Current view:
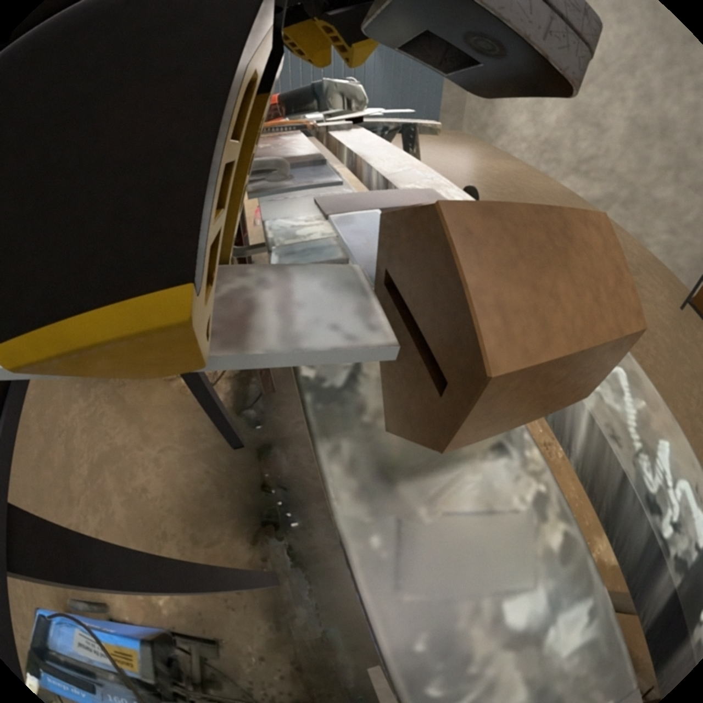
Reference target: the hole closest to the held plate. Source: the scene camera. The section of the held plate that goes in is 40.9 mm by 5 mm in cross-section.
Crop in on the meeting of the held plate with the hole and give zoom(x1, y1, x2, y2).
zoom(230, 170, 540, 480)
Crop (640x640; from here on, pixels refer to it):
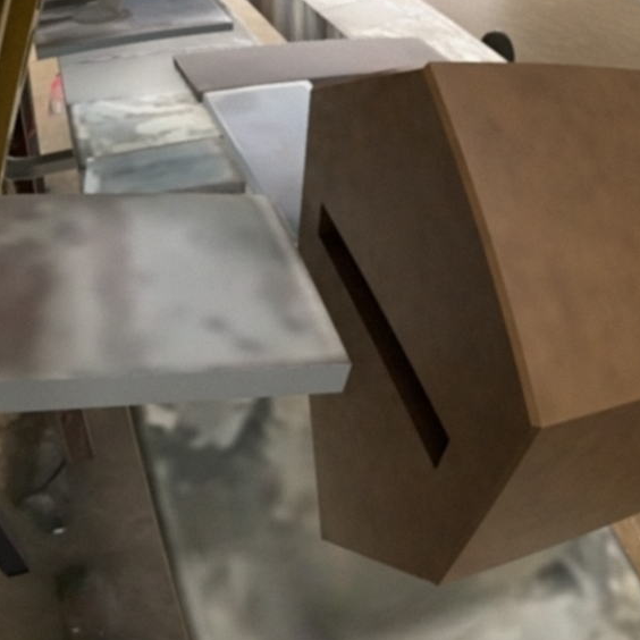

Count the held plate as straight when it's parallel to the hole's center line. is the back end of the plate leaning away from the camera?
no

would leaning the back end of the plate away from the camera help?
yes

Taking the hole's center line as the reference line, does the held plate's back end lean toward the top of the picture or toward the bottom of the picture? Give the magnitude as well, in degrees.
Up, 8°

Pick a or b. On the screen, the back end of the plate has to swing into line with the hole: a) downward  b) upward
a

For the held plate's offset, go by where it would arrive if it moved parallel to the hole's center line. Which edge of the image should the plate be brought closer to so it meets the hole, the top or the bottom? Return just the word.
bottom

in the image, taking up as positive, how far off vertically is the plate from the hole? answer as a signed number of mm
+6.6 mm

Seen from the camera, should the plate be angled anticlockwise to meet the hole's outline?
No

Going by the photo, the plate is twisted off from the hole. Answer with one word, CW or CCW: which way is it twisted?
CCW

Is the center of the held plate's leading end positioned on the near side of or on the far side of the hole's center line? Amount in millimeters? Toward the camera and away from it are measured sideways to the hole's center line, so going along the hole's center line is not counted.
Far side, 11.6 mm

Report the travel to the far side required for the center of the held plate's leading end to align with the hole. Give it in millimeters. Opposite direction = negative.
-11.6

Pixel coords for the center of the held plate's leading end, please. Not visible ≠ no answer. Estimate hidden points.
(304, 278)

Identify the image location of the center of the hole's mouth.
(373, 318)

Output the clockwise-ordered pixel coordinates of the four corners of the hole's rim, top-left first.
(321, 200), (450, 439), (435, 471), (317, 234)

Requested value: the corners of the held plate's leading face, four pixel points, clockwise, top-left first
(271, 194), (358, 362), (348, 392), (266, 220)

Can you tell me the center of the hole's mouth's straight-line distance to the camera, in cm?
8.4 cm

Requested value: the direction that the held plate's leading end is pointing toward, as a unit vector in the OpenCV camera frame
[0.96, -0.05, 0.27]

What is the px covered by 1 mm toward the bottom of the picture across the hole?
8.0

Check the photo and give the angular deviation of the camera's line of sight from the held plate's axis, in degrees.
69°

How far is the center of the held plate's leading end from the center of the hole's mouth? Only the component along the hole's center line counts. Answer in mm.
4.7 mm

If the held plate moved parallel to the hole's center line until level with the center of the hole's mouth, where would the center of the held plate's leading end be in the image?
(336, 274)

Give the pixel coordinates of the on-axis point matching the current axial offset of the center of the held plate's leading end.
(338, 324)

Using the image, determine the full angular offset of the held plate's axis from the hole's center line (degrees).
10°
